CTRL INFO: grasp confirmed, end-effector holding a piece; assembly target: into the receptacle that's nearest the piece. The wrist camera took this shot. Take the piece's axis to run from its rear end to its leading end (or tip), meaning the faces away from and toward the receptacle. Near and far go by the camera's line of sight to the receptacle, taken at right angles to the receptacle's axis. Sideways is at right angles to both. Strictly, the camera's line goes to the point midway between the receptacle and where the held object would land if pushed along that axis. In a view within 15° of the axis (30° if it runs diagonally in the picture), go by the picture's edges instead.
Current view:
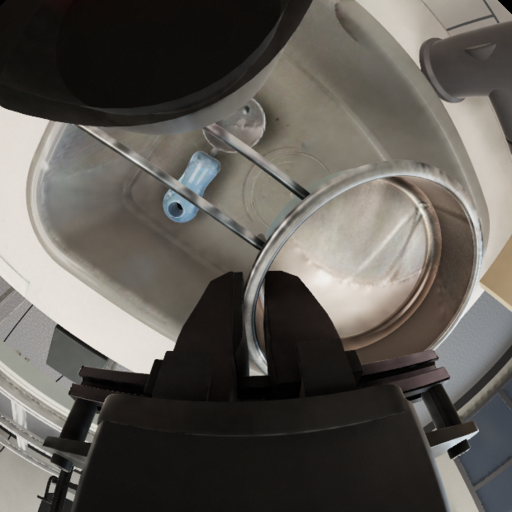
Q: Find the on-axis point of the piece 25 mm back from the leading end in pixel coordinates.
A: [381, 305]

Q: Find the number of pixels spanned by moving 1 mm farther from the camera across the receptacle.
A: 2.2

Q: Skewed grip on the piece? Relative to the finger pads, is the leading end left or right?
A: left

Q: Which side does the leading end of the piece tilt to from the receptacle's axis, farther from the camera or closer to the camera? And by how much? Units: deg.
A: 0°

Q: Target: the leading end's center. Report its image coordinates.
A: [355, 271]

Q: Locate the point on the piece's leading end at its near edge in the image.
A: [285, 207]

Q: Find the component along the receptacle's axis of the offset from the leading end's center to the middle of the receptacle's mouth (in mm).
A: 7.8 mm

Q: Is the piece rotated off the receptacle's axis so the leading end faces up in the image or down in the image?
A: up

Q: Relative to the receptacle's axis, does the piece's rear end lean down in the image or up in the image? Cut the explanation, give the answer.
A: down

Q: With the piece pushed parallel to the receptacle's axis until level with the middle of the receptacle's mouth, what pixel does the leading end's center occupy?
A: [348, 263]

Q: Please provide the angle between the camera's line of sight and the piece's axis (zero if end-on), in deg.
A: 39°

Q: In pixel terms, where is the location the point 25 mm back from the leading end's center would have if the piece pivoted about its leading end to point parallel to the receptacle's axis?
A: [384, 303]

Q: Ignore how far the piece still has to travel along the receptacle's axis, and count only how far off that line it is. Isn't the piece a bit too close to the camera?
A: No

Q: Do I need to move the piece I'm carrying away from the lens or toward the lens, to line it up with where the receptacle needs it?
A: I need to move it toward the lens.

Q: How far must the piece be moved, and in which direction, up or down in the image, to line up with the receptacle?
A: 4.7 mm up

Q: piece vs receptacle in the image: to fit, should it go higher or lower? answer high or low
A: high

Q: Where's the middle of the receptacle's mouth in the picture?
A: [319, 221]

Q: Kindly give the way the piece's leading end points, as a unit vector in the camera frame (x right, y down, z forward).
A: [-0.05, -0.46, 0.89]
